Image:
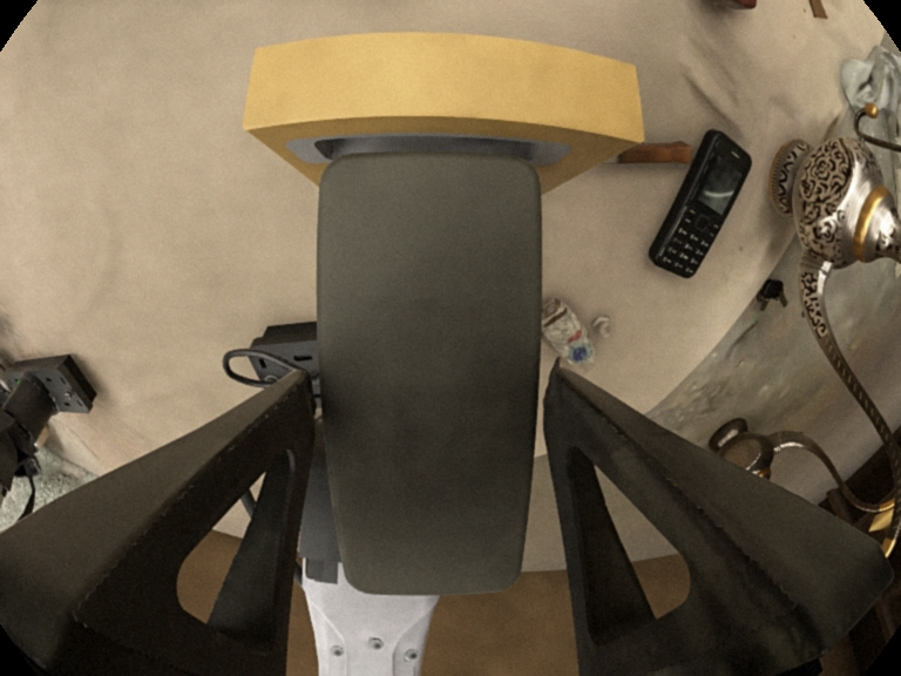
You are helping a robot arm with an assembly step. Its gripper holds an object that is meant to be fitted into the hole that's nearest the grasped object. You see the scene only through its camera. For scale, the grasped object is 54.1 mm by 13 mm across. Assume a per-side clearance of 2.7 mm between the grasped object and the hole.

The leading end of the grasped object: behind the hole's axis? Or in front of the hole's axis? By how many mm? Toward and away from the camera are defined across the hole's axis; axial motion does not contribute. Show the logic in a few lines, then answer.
Leading end at (430, 156), hole at (429, 147)
Gap along the axis ≈ 4.1 mm
Pushed straight in, it lands at (430, 142)
Its miss has a component of 5.7 px toward the viewer
Scale that way ≈ 1.22 px/mm
Offset = 5.7 / 1.22 = 4.7 mm
So: In front, 4.7 mm
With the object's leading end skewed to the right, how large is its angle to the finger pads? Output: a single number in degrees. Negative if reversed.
-1
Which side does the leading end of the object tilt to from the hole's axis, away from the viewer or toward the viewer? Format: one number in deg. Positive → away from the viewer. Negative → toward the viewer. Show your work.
If it were straight, the object would be seen about 73° from end-on
It's seen about 68° from end-on
Its back end leans 73 - 68 = 5° toward the viewer, so its leading end points away from the viewer
So: 5
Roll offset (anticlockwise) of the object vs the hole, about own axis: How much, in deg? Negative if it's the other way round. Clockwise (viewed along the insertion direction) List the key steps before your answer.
Across its leading end, its midline runs from (337, 159) to (523, 161)
Matched to the hole, that would run from (337, 159) to (522, 162)
So it's rolled about 1° anticlockwise
So: 1
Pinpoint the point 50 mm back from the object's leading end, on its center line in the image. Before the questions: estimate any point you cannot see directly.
(429, 355)
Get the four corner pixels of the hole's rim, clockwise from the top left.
(310, 140), (549, 144), (528, 163), (327, 160)
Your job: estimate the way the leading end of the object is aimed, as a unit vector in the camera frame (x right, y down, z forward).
[0.00, -0.99, -0.11]
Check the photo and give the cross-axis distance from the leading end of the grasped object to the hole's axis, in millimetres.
4.7 mm
